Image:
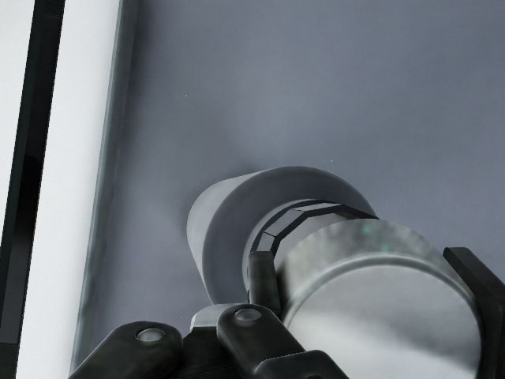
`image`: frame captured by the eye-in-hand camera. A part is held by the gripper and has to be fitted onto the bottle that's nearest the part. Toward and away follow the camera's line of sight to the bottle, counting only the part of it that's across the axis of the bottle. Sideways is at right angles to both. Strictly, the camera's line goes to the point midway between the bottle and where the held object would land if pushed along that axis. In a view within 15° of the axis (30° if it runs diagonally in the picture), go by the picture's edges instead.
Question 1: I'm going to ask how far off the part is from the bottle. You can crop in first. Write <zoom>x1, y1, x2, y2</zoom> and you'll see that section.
<zoom>190, 69, 500, 379</zoom>
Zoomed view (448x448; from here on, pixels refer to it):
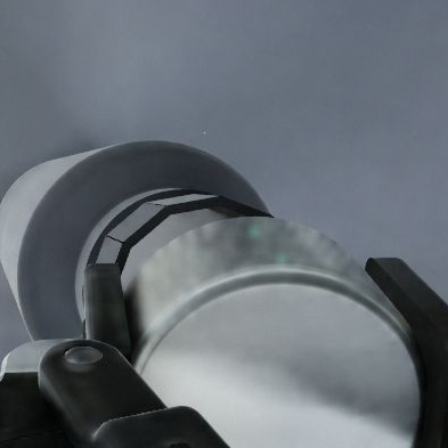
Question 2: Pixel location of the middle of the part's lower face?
(247, 344)
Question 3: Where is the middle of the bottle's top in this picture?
(211, 305)
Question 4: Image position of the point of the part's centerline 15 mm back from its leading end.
(262, 386)
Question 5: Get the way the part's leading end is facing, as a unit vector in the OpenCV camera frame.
[0.00, -0.27, 0.96]
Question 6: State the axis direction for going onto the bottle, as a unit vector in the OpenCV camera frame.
[-0.13, 0.01, 0.99]
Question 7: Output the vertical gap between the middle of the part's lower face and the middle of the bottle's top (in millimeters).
14.6
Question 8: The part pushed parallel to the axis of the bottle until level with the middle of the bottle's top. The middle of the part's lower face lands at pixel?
(224, 330)
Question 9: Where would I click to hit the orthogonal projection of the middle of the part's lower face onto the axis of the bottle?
(233, 317)
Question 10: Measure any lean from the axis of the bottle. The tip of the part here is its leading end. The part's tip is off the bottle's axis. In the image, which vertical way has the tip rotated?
Up
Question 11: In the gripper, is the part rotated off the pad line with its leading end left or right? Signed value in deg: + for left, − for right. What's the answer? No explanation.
-1.7
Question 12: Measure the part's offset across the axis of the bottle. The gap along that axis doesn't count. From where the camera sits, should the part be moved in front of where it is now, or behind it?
in front
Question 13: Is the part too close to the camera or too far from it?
Too far
